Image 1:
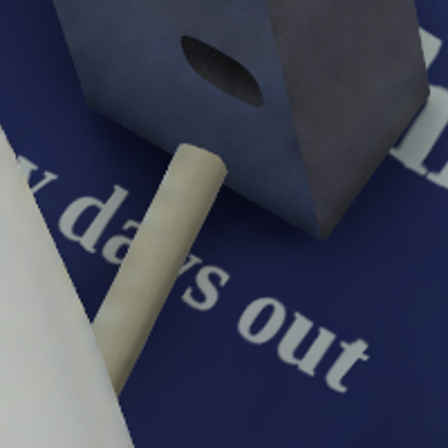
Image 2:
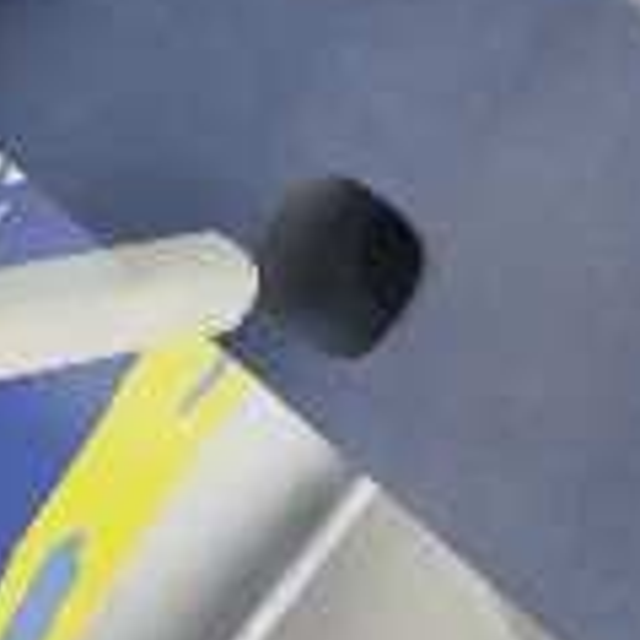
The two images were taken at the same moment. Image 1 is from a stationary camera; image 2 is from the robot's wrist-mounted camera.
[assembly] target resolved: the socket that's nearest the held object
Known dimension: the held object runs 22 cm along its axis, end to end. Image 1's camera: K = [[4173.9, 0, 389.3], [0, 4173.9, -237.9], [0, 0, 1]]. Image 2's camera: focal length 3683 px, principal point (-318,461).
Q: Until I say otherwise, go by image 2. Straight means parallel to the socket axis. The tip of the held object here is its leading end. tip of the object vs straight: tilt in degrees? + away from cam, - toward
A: -10°

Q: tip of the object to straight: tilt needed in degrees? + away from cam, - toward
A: +10°

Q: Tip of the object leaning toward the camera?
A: Yes

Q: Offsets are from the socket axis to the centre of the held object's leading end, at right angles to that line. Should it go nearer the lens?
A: Yes

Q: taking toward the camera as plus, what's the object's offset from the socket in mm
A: -4.1 mm

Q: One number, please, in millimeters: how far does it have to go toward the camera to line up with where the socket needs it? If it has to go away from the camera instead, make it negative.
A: +4.1 mm

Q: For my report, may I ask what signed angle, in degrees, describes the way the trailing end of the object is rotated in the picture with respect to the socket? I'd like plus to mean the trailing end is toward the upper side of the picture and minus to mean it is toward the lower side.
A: -3°
